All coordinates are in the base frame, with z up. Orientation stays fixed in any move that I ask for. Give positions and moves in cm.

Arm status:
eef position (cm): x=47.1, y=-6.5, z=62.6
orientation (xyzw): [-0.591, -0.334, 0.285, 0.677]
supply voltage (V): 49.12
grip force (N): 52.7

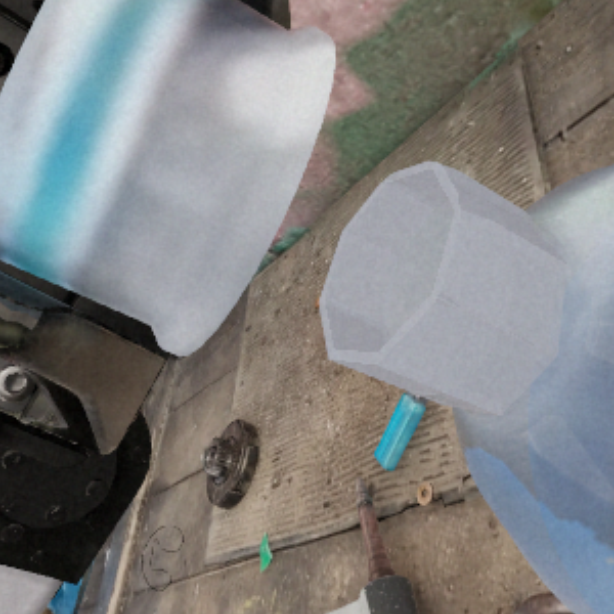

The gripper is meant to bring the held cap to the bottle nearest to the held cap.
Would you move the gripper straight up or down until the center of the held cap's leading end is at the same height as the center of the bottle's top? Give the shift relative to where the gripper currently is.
x=0.0, y=0.0, z=-2.2
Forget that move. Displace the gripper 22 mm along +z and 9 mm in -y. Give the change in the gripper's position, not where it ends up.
x=0.0, y=-0.9, z=2.2
